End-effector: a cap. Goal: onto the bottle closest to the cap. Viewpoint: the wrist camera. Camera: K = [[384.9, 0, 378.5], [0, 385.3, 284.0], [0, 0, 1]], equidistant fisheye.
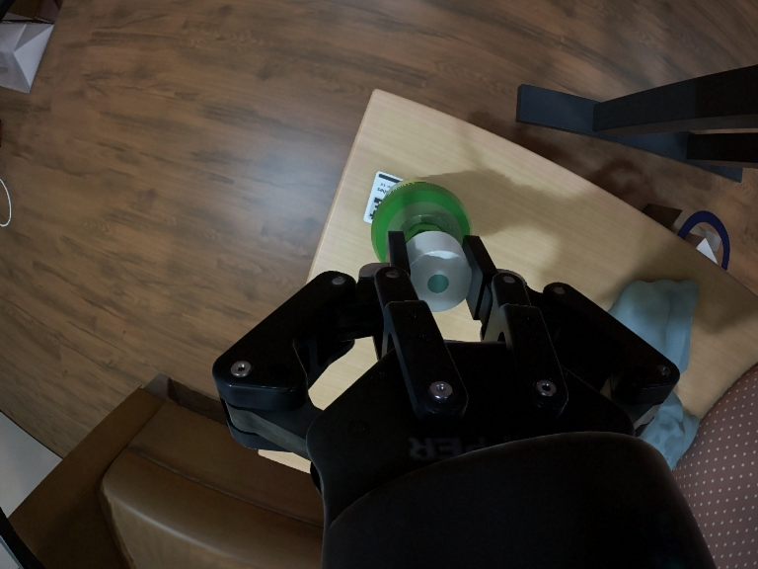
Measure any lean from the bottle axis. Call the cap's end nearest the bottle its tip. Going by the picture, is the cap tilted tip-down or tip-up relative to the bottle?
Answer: tip-up
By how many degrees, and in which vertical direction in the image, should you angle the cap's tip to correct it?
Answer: 15° down
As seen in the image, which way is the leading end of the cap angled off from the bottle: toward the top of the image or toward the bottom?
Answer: top
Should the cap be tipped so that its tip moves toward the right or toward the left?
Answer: Its tip should move toward the right.
